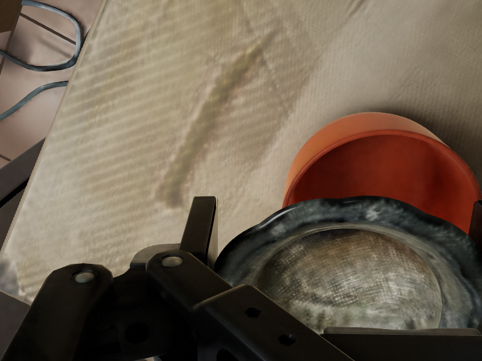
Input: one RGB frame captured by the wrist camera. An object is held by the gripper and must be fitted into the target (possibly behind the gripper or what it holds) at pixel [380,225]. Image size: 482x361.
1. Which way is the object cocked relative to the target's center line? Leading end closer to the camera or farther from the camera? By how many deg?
farther, 1 degree
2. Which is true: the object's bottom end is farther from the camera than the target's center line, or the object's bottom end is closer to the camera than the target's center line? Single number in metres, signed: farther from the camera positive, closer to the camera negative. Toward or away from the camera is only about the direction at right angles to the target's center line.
0.0080
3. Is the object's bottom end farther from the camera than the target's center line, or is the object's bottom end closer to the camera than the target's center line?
farther
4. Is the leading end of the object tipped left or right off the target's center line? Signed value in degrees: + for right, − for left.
1
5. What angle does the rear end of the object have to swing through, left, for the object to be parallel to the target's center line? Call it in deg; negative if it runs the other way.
-1
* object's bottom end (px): (339, 283)
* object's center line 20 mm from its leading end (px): (344, 319)
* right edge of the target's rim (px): (478, 201)
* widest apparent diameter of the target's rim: 194 px
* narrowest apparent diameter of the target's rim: 165 px
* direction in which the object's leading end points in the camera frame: [0.10, -0.38, 0.92]
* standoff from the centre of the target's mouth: 0.0197 m
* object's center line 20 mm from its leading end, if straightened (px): (345, 319)
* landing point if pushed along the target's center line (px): (334, 254)
